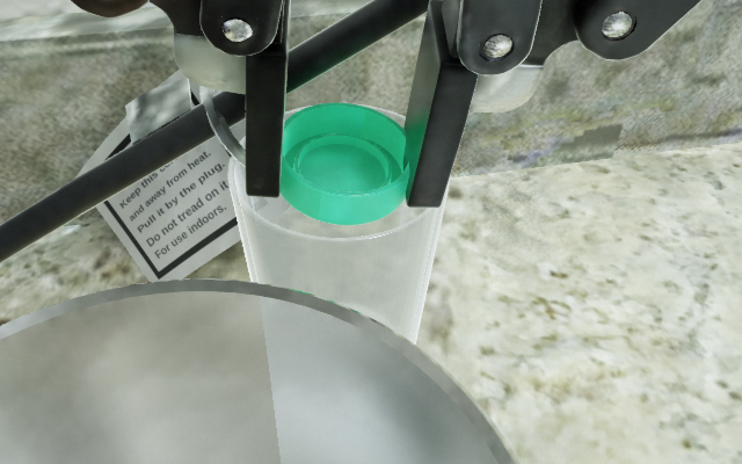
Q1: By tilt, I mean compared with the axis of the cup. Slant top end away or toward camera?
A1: away

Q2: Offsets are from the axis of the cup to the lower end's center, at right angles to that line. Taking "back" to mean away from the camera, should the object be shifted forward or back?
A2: back

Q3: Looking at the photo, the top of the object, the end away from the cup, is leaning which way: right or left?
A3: right
